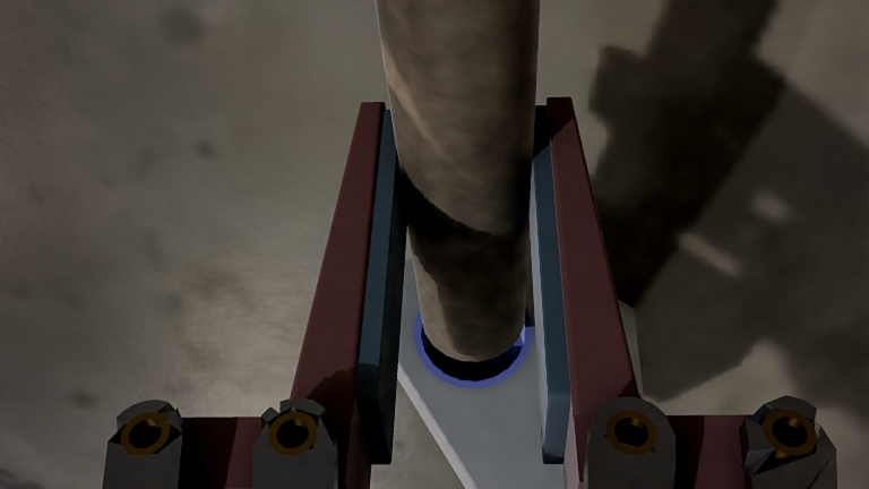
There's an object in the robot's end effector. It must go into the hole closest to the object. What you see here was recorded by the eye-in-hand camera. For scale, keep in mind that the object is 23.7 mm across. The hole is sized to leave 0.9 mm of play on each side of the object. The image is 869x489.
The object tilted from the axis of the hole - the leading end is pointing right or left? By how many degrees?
Left, 1°
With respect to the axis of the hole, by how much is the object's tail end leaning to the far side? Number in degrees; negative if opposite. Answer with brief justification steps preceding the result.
Leading end at x=473, y=318
50 mm back along its center line: x=467, y=194
If it were straight, that would be at x=463, y=218
The difference has a component of 23.9 px to the far side
At about 4.83 px/mm, that's 23.9 / 4.83 = 4.9 mm
Its tail end leans asin(4.9 / 50) = 6° that way, so its leading end points to the near side
Final answer: +6
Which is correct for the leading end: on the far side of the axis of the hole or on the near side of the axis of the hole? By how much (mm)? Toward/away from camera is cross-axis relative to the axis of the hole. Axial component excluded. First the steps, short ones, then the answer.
Leading end at x=473, y=318, hole at x=472, y=330
Gap along the axis ≈ 13.2 mm
Pushed straight in, it lands at x=475, y=337
Its miss has a component of 6.8 px to the near side
Scale that way ≈ 3.84 px/mm
Offset = 6.8 / 3.84 = 1.8 mm
Final answer: Near side, 1.8 mm
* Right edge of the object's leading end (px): x=523, y=313
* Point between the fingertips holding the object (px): x=466, y=152
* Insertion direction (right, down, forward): [0.08, 0.43, 0.90]
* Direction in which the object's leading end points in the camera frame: [0.06, 0.52, 0.85]
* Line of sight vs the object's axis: 27°
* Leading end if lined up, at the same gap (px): x=470, y=311
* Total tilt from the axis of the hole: 6°
